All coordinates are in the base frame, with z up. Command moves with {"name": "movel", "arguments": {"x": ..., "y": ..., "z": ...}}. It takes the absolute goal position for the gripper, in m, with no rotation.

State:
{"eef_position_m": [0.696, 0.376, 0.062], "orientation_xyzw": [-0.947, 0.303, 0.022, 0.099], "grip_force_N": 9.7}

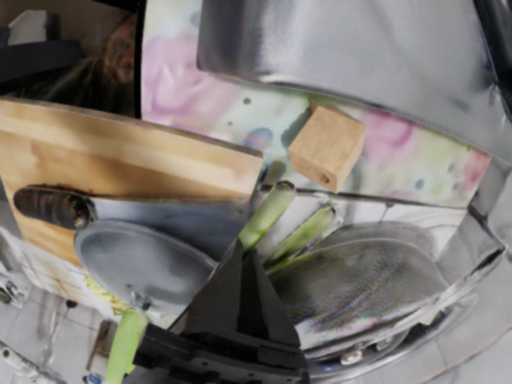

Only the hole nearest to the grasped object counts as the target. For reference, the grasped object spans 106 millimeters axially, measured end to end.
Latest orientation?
[-0.947, 0.303, 0.022, 0.099]
